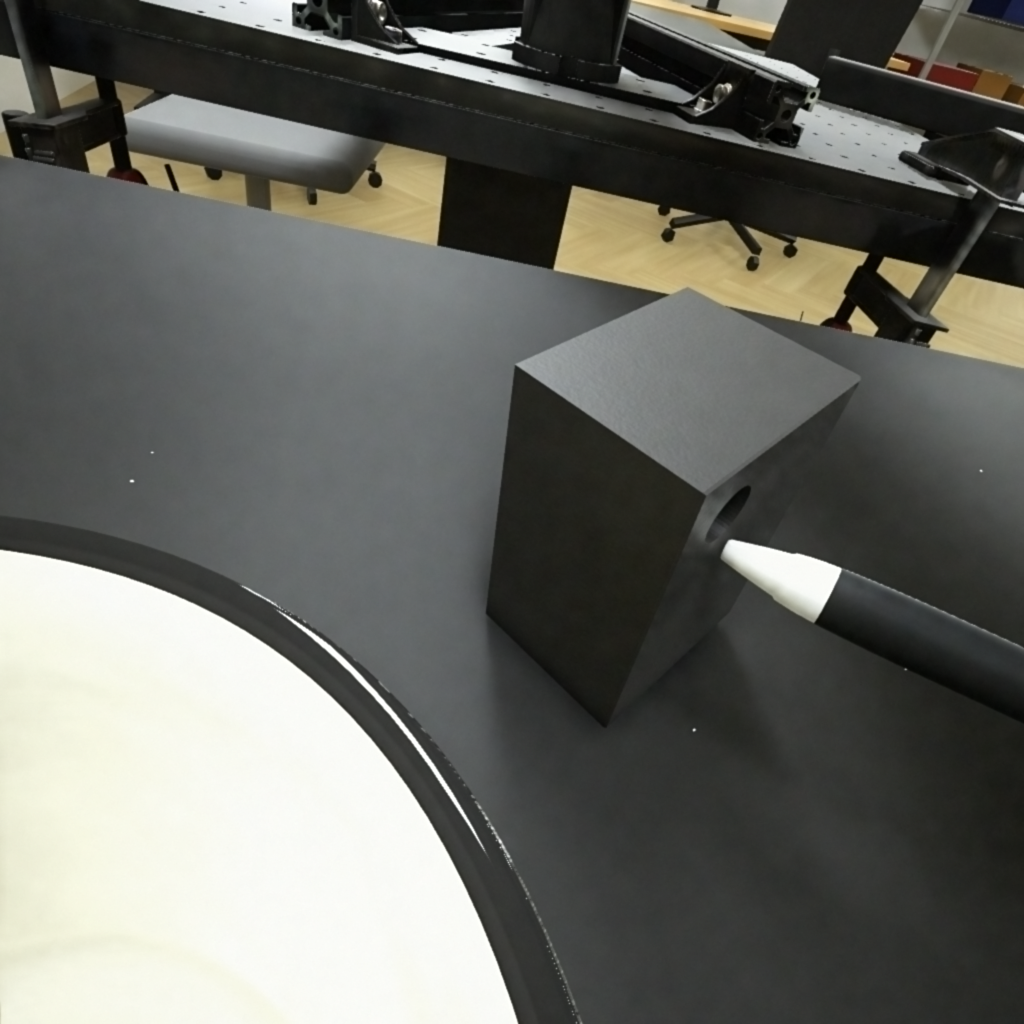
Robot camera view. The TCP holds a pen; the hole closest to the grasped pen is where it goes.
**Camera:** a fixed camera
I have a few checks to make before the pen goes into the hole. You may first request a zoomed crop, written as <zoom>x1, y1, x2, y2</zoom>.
<zoom>660, 450, 1020, 810</zoom>
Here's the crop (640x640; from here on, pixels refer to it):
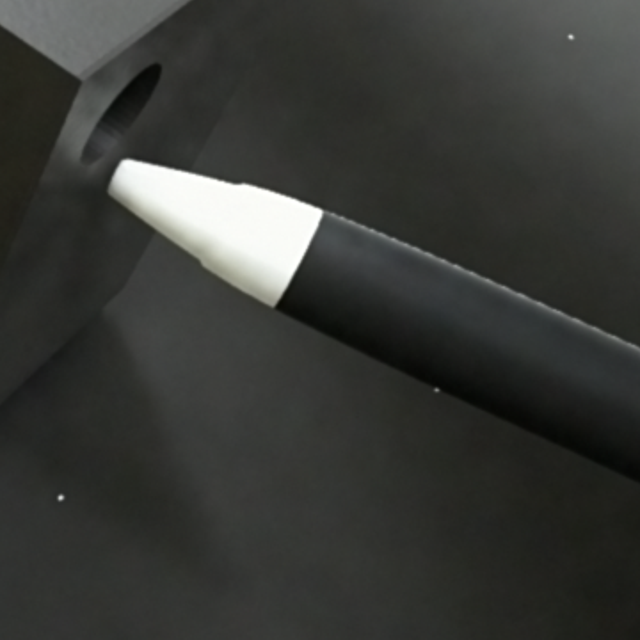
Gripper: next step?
Tilt the pen's tail end 11° down in the image and 6° toward the camera, pivoting on its leading end. Shift the pen 5.1 mm up in the image and 8.0 mm toward the camera. Then guide it straight in.
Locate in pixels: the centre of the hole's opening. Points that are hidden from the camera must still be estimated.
(121, 115)
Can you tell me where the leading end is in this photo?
(115, 175)
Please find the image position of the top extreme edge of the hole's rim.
(160, 64)
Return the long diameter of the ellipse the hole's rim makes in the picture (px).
128 px
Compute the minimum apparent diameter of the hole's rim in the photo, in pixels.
29 px
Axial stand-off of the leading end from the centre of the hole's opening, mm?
1.4 mm
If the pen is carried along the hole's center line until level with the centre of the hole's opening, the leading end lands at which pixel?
(104, 167)
